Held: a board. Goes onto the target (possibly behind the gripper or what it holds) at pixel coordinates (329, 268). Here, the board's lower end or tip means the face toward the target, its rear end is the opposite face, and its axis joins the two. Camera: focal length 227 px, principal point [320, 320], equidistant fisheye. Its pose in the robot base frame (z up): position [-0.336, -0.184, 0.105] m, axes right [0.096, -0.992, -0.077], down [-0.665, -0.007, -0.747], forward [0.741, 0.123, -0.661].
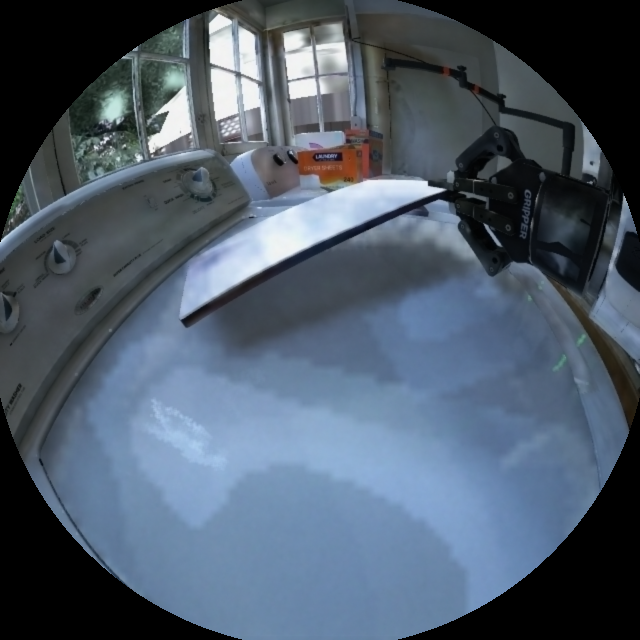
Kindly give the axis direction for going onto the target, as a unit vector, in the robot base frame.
[0.00, 0.00, -1.00]
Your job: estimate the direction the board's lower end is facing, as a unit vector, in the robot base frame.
[0.00, -0.22, -0.97]
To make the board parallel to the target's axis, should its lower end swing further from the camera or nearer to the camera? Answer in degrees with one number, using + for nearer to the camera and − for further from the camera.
-1
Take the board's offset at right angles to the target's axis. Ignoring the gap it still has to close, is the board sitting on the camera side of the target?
No
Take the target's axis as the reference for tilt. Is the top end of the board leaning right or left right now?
Left
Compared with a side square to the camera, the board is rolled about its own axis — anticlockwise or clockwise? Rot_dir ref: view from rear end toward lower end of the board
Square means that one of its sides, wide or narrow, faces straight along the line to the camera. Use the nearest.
anticlockwise
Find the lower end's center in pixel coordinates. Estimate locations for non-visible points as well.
[317, 218]
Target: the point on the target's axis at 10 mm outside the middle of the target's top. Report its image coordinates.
[329, 258]
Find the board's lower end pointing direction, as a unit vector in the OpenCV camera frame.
[0.30, 0.73, 0.62]
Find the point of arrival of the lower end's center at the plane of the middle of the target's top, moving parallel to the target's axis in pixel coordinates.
[320, 252]
